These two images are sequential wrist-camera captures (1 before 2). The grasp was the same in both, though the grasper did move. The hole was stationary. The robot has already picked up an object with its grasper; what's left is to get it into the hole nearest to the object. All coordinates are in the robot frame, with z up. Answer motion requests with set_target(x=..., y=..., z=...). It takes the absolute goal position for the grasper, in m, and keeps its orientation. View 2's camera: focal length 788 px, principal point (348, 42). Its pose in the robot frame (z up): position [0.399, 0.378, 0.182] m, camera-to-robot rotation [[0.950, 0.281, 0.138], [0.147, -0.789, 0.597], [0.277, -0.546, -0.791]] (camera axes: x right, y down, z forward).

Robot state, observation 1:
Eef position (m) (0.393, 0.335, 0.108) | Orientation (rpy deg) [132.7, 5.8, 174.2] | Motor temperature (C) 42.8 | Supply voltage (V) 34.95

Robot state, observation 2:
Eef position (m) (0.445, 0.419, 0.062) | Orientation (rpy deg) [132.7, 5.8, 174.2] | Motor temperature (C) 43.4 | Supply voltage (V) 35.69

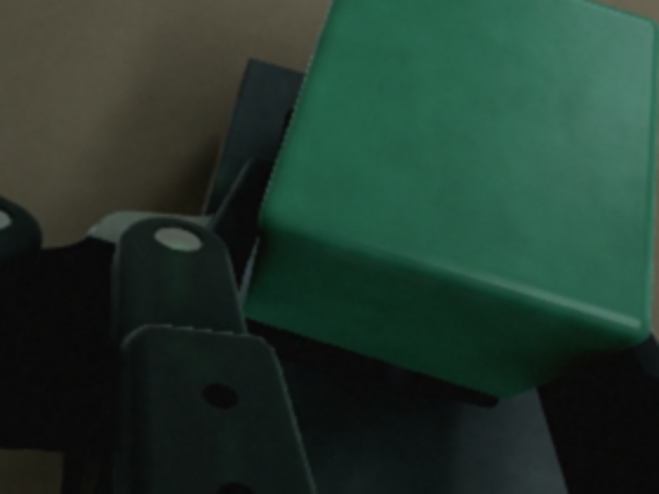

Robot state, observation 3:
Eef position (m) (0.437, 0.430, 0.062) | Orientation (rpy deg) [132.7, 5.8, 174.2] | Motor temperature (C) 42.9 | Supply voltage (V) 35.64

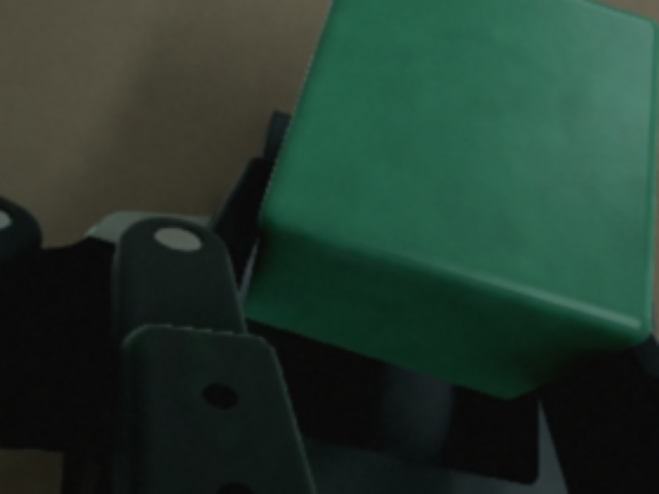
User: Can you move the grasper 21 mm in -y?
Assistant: set_target(x=0.437, y=0.409, z=0.062)

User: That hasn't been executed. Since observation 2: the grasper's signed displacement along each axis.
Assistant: (-0.008, 0.011, 0.000)

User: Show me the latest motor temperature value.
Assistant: 42.9 C
